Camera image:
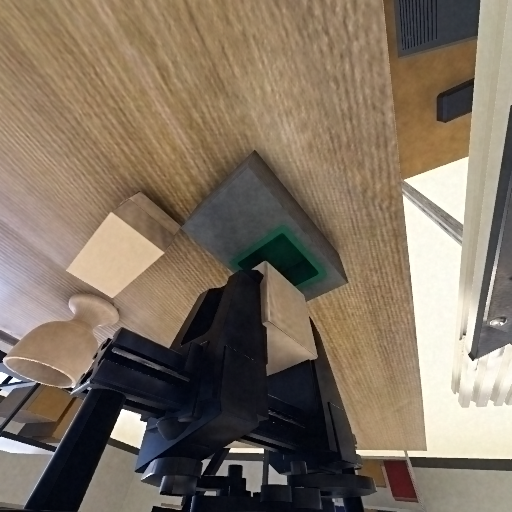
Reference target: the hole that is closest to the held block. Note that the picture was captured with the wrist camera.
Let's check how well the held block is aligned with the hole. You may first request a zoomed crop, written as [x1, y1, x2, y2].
[190, 180, 360, 350]
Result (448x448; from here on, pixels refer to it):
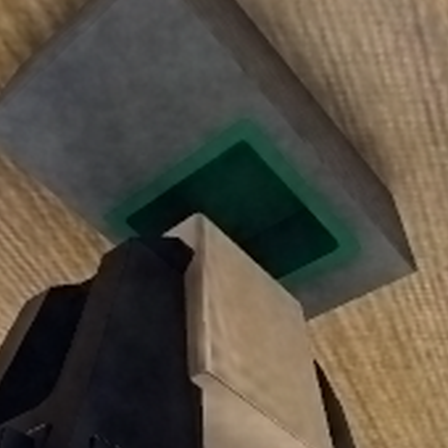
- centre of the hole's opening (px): (231, 233)
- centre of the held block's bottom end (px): (190, 298)
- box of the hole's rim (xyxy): [122, 138, 342, 307]
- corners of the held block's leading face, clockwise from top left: (75, 291), (199, 209), (304, 305), (184, 368)
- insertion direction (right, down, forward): [0.10, -0.61, 0.79]
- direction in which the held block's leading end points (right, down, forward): [0.01, -0.61, 0.79]
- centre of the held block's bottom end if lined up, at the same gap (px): (229, 287)
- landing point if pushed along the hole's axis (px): (196, 244)
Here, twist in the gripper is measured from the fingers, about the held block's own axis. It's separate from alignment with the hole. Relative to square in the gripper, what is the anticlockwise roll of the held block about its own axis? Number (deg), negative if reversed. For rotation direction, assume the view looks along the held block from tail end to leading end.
-1
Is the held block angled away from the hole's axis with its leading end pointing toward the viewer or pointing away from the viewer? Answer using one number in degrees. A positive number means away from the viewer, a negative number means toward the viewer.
0
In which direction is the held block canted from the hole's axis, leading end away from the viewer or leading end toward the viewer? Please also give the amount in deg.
0 deg
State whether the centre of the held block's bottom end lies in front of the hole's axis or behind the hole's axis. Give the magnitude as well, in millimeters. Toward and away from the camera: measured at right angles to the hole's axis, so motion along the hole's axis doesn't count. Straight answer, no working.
3.7 mm behind
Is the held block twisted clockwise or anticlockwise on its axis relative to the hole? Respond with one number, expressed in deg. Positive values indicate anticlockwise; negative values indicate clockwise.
0
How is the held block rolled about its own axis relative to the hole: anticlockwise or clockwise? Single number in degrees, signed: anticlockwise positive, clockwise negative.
0
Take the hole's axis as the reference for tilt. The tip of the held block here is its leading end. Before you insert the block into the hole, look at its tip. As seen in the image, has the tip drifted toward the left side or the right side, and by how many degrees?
The left side, 5 degrees
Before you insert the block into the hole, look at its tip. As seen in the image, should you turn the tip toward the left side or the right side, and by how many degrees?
The right side, 5 degrees
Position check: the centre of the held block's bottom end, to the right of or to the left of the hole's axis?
left
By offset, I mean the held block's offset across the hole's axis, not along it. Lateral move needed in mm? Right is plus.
6.9 mm
